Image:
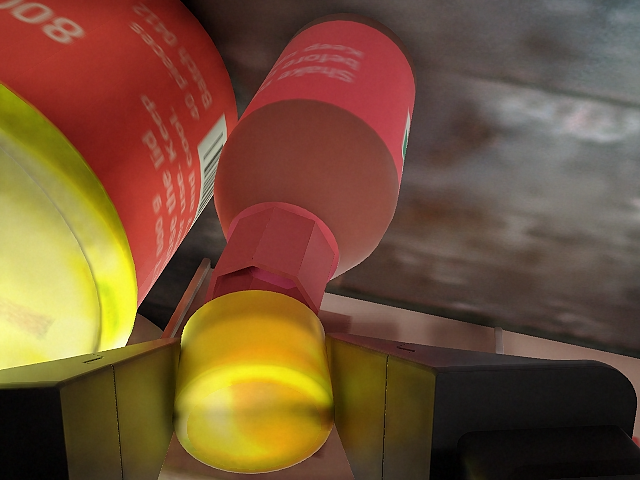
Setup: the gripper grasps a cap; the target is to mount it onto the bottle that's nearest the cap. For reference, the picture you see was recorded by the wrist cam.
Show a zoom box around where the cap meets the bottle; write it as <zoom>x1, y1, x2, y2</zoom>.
<zoom>70, 190, 360, 480</zoom>
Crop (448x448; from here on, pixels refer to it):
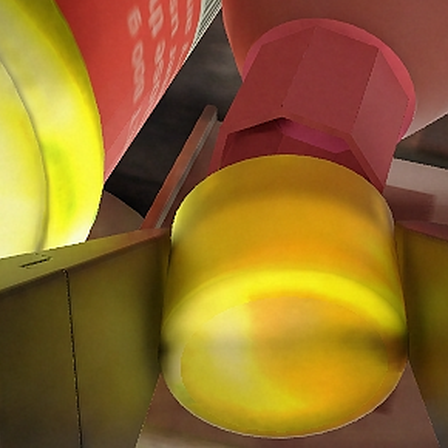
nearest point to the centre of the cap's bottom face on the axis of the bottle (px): (285, 205)

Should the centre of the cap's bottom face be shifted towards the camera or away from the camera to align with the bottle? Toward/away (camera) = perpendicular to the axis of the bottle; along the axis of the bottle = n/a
towards
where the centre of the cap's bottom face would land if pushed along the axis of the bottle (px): (292, 208)
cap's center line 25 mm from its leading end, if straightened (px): (236, 357)
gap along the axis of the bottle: 5.2 mm
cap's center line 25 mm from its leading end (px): (285, 359)
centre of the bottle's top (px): (293, 182)
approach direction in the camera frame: [0.18, -0.57, 0.80]
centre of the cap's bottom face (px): (284, 230)
